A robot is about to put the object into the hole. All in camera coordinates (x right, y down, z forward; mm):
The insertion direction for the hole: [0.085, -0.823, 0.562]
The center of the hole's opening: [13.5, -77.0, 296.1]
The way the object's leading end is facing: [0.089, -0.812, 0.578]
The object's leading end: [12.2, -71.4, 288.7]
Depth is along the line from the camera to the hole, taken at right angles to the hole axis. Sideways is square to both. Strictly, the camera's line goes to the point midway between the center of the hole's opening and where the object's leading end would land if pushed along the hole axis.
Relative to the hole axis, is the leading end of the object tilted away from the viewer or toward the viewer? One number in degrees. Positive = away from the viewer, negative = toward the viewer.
1
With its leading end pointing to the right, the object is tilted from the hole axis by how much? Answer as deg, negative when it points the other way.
0
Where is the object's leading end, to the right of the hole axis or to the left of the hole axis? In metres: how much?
Left, 0.0007 m
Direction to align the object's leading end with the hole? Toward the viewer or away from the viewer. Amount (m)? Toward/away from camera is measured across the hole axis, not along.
Away, 0.0029 m
